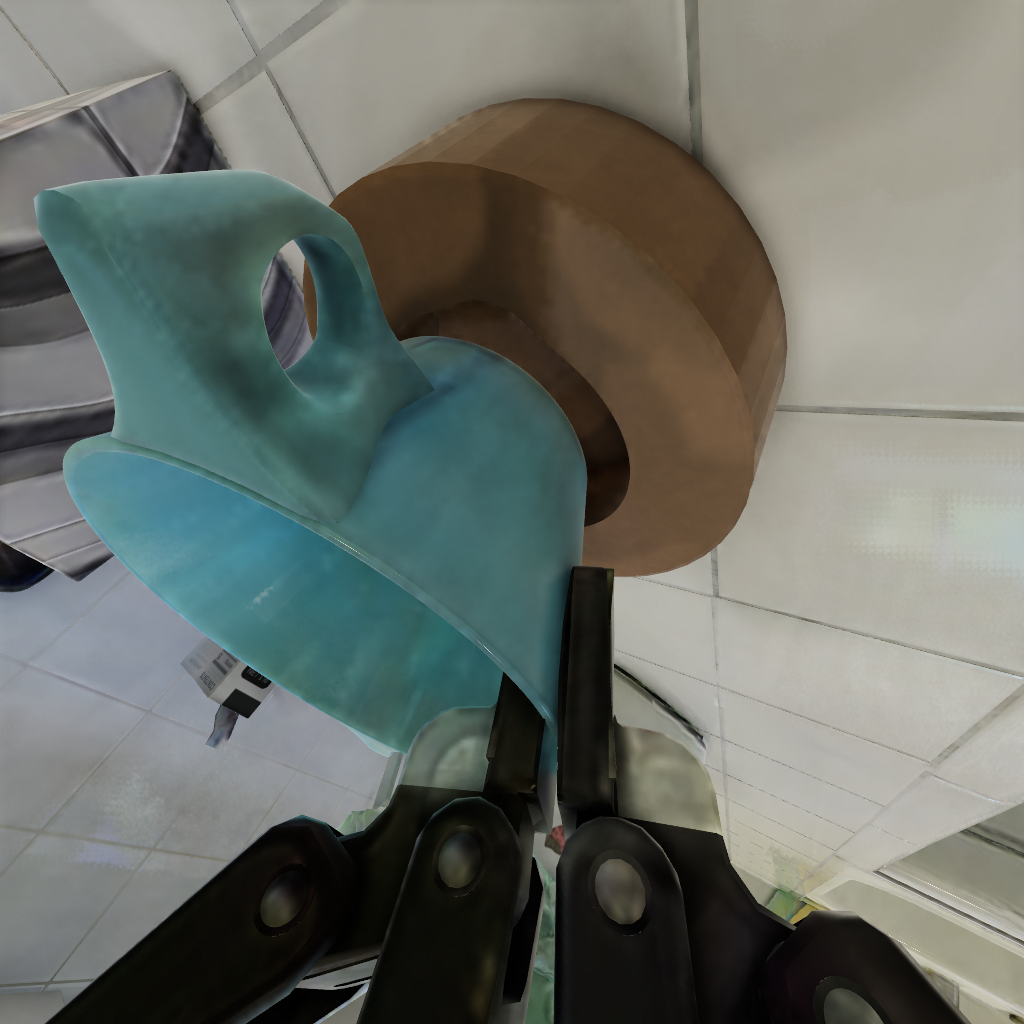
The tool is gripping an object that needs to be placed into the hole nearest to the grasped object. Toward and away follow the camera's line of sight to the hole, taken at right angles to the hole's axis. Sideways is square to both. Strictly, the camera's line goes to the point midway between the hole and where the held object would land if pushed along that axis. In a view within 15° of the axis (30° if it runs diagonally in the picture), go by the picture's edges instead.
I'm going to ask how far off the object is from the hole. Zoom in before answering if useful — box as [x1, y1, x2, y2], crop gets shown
[230, 120, 860, 750]
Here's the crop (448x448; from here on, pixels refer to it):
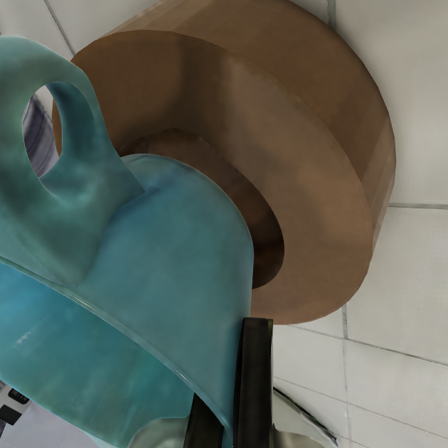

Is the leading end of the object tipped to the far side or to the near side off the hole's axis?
far side

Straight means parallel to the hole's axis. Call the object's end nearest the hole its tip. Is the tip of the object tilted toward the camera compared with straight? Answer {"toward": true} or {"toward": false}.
{"toward": false}

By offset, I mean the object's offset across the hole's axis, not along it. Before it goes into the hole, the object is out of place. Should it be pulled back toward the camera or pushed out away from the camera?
Pushed out

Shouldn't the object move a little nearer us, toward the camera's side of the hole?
No
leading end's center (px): (171, 236)
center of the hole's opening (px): (190, 228)
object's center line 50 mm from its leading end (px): (95, 335)
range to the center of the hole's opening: 13.8 cm
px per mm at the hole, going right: 2.4
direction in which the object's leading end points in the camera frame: [0.39, -0.67, 0.63]
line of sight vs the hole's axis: 55°
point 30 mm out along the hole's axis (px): (152, 280)
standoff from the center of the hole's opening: 12.1 mm
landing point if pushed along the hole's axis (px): (187, 216)
